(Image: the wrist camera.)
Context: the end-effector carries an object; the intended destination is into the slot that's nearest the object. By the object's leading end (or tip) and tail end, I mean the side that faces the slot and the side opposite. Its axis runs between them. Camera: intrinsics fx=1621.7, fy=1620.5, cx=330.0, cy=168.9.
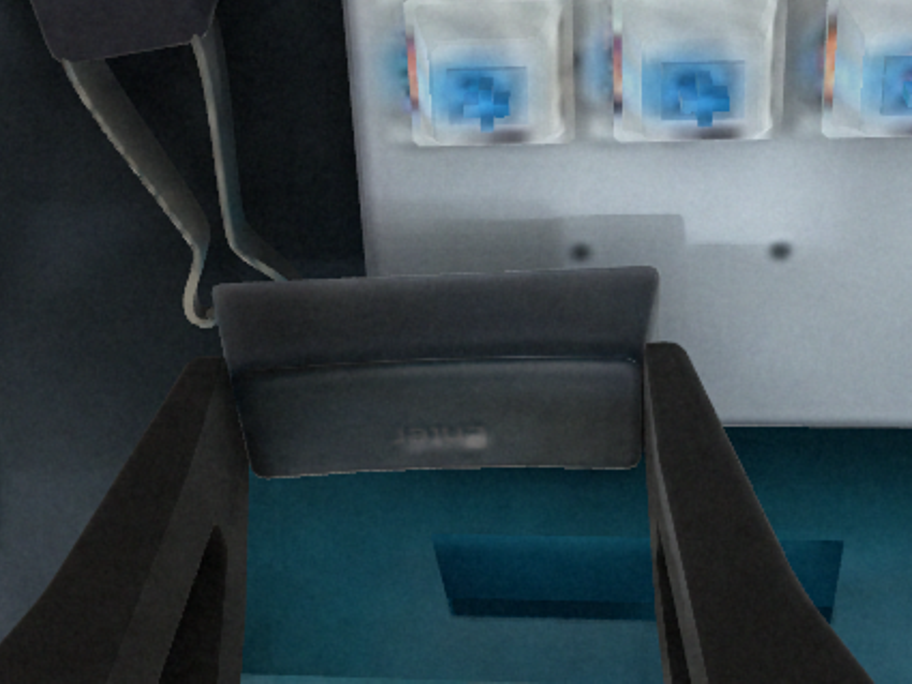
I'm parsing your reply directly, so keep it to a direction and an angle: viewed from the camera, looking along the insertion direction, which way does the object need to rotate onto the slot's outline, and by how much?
clockwise 2.0°
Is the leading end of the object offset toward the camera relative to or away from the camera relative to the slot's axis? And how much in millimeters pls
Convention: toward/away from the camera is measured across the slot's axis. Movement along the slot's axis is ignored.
toward, 2.2 mm
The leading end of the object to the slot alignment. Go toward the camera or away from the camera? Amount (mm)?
away, 2.2 mm
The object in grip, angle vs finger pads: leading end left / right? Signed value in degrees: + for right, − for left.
-0.2
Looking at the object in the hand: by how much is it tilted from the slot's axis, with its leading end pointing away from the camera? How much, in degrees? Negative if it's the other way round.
-1.4
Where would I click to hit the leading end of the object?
(445, 449)
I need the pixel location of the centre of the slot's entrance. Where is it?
(635, 577)
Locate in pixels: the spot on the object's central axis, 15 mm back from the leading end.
(432, 332)
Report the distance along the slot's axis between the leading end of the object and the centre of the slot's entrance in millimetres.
22.1 mm
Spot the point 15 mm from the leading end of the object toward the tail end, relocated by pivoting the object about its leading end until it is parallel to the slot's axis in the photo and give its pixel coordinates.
(435, 335)
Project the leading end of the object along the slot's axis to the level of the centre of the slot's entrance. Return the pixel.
(458, 595)
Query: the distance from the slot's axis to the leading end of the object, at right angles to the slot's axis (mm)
18.6 mm
